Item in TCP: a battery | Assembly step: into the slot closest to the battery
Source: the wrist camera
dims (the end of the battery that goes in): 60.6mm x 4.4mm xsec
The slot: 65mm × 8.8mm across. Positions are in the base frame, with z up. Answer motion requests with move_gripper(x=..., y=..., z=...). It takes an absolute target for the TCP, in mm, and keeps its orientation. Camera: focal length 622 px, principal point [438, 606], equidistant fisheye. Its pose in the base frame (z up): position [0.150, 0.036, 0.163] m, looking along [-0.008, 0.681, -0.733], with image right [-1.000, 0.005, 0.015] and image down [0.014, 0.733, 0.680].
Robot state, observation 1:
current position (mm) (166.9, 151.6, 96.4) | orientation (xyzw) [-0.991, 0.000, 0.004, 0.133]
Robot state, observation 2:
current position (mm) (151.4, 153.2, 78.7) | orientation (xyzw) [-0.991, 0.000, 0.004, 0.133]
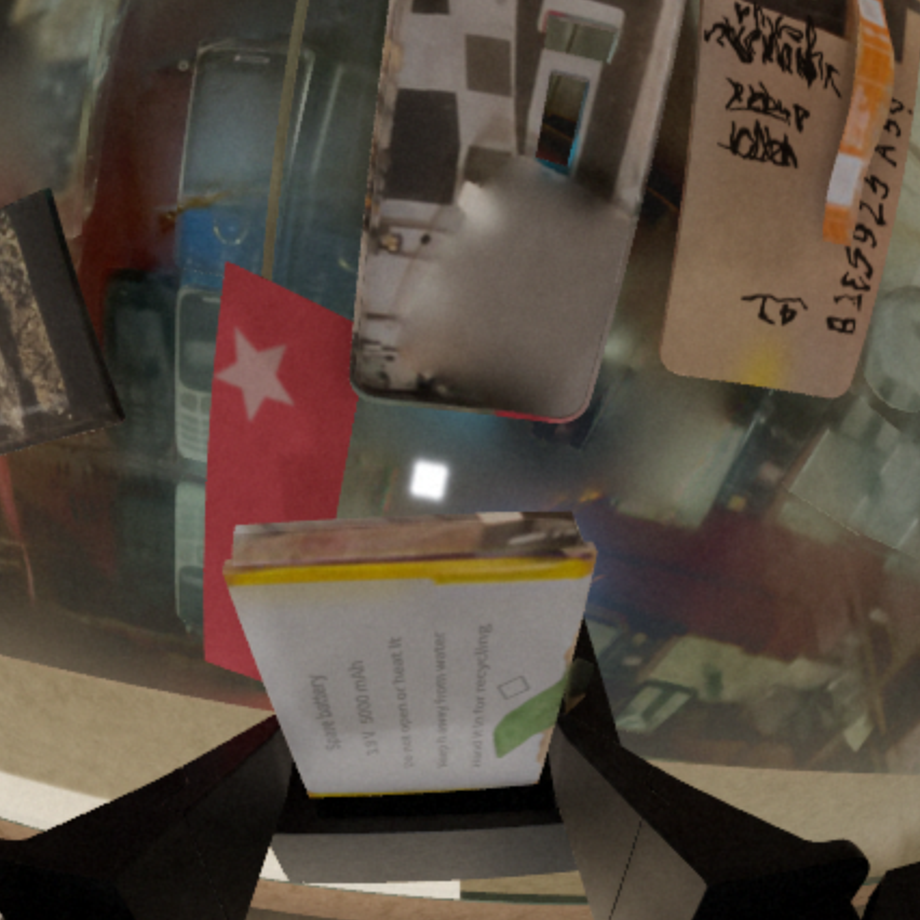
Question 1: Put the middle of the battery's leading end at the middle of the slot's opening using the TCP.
move_gripper(x=147.0, y=154.9, z=81.7)
